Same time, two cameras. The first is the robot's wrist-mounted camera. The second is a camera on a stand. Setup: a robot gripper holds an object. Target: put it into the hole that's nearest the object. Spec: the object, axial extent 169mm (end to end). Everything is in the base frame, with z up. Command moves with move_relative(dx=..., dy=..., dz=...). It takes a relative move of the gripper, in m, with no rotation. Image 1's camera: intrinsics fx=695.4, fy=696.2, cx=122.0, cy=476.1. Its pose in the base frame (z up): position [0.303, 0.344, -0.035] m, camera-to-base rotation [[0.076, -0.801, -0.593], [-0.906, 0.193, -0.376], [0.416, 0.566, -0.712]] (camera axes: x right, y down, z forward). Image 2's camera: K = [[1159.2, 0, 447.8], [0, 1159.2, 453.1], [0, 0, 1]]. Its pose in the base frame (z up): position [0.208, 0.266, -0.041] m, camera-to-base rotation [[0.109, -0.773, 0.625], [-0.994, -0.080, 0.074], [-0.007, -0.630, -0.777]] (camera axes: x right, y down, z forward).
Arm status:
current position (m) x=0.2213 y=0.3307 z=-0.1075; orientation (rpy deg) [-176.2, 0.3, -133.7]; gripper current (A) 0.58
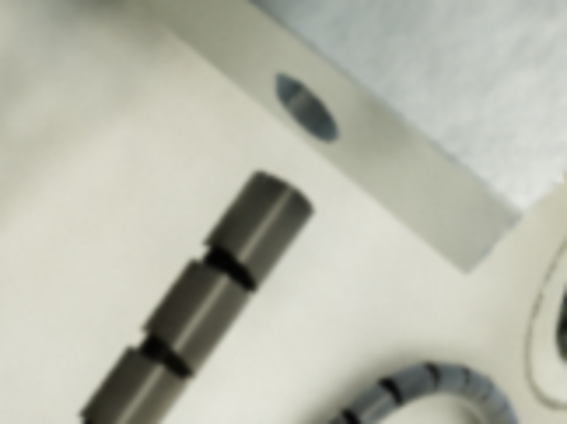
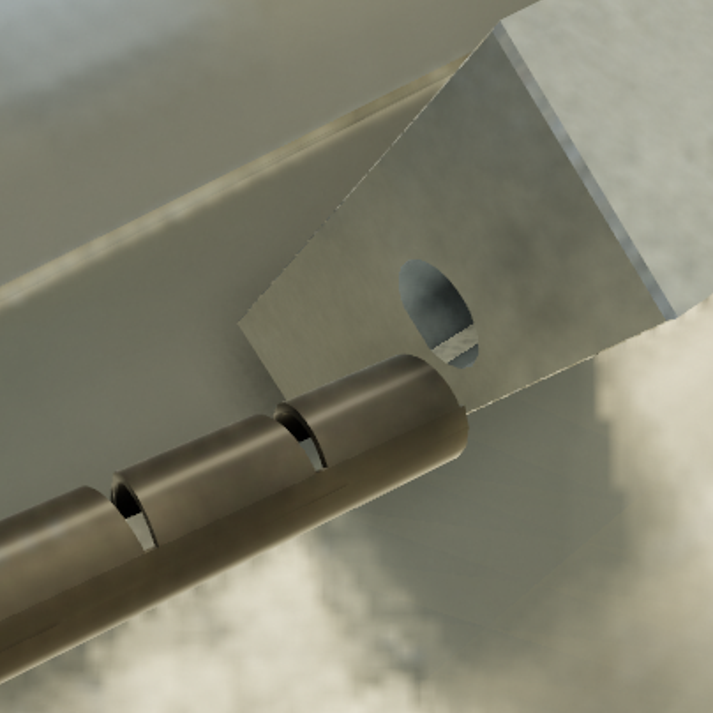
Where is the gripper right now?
x=0.2213 y=0.3307 z=-0.1075
